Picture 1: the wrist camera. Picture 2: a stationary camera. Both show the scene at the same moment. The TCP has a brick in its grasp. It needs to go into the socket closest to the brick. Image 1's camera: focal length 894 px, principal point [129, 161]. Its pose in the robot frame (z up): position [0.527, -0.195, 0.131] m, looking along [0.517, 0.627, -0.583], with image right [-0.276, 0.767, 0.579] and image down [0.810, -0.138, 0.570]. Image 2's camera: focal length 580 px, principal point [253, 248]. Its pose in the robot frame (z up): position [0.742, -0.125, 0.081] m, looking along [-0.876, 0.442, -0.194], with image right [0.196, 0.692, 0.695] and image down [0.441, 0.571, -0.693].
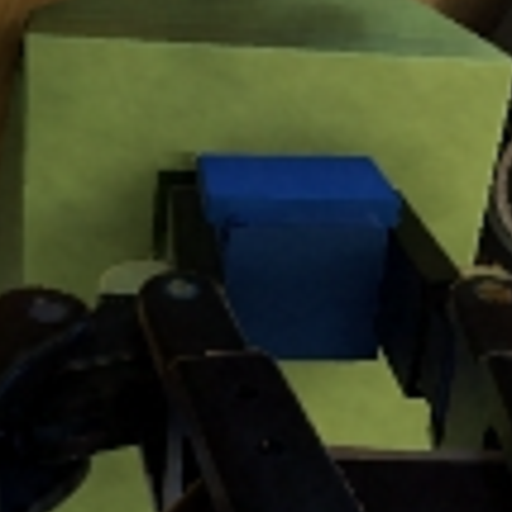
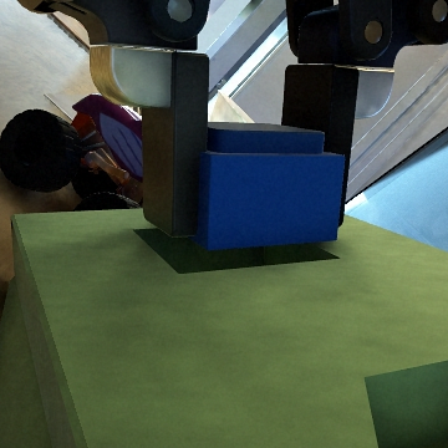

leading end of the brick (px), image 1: [277, 232]
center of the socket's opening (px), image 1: [241, 257]
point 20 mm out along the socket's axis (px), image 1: [254, 310]
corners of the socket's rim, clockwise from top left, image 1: [157, 169], [345, 179], [319, 339], [144, 331]
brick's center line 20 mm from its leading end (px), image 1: [296, 283]
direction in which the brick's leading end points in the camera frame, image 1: [-0.01, -0.37, 0.93]
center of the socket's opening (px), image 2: [230, 243]
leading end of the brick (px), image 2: [242, 228]
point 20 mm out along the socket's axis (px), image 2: [233, 153]
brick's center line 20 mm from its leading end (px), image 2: [247, 143]
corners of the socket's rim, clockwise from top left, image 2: [131, 229], [265, 221], [341, 258], [178, 274]
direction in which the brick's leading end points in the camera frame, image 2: [-0.06, 0.96, 0.26]
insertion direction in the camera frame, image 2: [-0.04, 0.96, 0.27]
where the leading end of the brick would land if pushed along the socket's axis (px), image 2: [242, 234]
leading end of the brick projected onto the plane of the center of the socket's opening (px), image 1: [276, 228]
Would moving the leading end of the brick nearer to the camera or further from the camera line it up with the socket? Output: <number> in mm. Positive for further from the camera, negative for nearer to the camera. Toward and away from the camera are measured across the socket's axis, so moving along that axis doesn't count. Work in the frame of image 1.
4
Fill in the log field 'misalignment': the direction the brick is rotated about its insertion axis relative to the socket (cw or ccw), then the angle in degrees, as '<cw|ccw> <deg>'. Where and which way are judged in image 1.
ccw 2
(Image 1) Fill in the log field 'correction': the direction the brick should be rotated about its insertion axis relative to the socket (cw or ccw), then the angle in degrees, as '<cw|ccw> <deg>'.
cw 2
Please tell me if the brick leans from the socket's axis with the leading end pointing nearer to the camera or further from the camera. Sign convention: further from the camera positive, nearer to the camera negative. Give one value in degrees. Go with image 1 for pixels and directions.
0
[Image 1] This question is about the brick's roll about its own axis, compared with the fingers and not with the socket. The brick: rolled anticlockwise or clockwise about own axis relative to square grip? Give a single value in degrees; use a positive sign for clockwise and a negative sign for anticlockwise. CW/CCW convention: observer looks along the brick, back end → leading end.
0
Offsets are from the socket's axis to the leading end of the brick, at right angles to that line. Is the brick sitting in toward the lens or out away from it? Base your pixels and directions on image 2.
out
